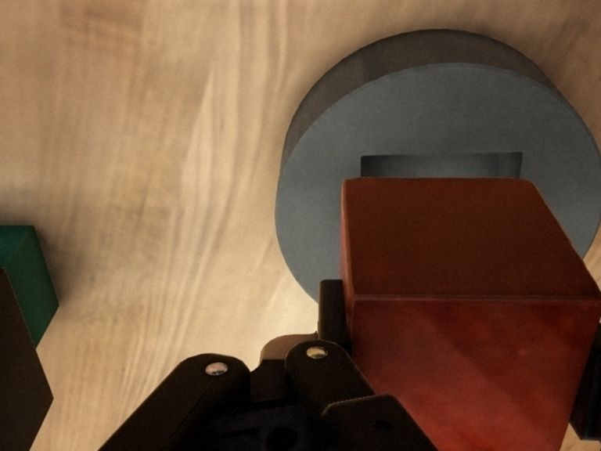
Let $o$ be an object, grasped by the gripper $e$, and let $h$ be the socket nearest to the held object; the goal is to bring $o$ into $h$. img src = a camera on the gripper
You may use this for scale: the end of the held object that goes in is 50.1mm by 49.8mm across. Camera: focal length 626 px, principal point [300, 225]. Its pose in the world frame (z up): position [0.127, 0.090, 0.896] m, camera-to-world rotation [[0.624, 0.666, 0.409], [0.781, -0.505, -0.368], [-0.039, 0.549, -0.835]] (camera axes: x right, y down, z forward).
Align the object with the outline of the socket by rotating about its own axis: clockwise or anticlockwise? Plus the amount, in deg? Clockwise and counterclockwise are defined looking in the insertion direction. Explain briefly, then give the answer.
Across its leading end, its midline runs from [339, 253] to [516, 254]
Matched to the socket, that would run from [339, 256] to [517, 252]
So it's rolled about 2° clockwise
=> 2° anticlockwise
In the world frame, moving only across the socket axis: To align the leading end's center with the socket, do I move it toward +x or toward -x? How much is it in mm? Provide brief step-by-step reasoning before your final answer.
Move to the right ≈ 4.8 mm, along [0.36, 0.93, 0.00]
Move away from the viewer ≈ 12.9 mm, along [0.93, -0.36, 0.00]
x: 4.8 × 0.36 + 12.9 × 0.93 = 13.7 mm
=> 13.7 mm +x
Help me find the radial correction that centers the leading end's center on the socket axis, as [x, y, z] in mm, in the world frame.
[13.8, -0.2, 0.0]
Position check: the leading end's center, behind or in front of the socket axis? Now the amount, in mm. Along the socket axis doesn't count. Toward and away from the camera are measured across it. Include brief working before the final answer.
Leading end at [427, 254], socket at [436, 221]
Gap along the axis ≈ 34.1 mm
Pushed straight in, it lands at [414, 193]
Its miss has a component of 32.8 px toward the viewer
Scale that way ≈ 2.53 px/mm
Offset = 32.8 / 2.53 = 13.0 mm
=> 13.0 mm in front
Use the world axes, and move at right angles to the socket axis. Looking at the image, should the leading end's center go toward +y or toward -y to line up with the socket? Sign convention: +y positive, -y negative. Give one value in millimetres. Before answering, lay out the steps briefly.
Move to the right ≈ 4.8 mm, along [0.36, 0.93, 0.00]
Move away from the viewer ≈ 12.9 mm, along [0.93, -0.36, 0.00]
y: 4.8 × 0.93 + 12.9 × -0.36 = -0.2 mm
=> -0.2
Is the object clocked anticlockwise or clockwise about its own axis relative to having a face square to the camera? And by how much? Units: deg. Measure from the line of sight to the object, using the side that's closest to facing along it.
16° clockwise
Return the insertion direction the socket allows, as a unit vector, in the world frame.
[0.00, 0.00, -1.00]
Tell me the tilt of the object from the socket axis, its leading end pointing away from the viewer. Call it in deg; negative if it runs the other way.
1
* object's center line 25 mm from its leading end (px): [441, 311]
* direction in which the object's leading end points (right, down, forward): [0.03, -0.53, 0.85]
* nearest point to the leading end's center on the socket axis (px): [452, 285]
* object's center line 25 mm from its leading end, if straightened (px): [440, 313]
